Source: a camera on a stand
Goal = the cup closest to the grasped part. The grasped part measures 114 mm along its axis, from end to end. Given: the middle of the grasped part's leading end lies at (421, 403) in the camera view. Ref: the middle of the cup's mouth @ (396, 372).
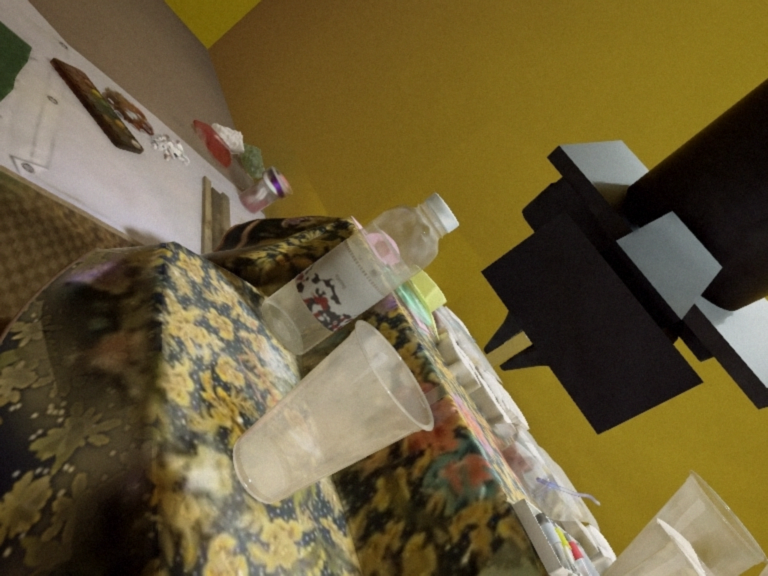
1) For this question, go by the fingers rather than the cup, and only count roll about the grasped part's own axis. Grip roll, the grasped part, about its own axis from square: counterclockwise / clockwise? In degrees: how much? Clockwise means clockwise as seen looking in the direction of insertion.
Unclear from this view: probably between 12 degrees clockwise and 29 degrees counterclockwise. A closer look or another angle would help.
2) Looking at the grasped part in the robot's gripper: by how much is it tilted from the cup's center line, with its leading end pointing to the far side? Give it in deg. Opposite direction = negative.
25
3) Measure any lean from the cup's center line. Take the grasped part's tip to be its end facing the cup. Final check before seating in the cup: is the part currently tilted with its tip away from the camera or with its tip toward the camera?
It is tilted with its tip 25° away from the camera.
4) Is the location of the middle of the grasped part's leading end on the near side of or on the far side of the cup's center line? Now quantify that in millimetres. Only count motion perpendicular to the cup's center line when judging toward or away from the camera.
Can't tell exactly from this view: probably between 9.0 mm to the near side and 3.0 mm to the far side. I'd look again from closer, or from another side.
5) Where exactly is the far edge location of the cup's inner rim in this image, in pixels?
(407, 367)
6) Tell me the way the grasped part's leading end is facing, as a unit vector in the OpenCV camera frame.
[-0.63, 0.57, 0.54]
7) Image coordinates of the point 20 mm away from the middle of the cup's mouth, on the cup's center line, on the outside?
(421, 354)
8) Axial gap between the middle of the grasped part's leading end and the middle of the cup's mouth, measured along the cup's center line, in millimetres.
2.5 mm
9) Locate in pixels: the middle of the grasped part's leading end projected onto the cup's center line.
(399, 370)
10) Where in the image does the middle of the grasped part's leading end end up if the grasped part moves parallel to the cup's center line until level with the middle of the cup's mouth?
(418, 405)
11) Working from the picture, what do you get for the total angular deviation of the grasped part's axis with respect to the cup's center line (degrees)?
25
